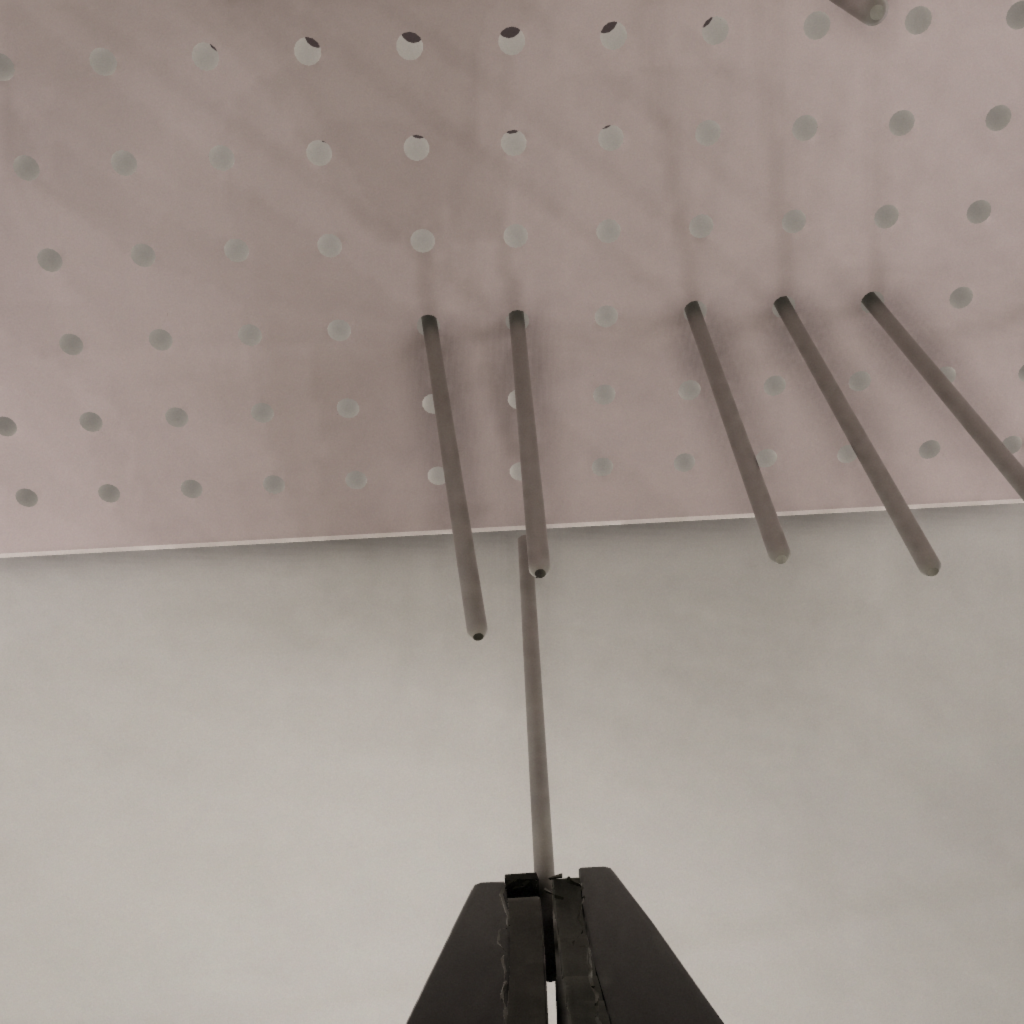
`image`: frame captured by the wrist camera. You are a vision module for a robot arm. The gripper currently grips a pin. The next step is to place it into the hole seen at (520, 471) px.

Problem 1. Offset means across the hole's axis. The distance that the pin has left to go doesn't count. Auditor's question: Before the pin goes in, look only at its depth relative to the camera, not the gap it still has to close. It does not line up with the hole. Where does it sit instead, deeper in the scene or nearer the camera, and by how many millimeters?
Deeper in the scene, 3.7 mm
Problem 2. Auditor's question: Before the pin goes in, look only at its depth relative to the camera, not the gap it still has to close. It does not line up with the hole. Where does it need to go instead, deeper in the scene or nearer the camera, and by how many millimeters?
Nearer the camera, 3.7 mm
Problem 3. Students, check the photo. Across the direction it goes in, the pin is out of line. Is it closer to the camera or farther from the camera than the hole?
Farther
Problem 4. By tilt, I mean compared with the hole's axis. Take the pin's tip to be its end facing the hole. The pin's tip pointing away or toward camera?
toward
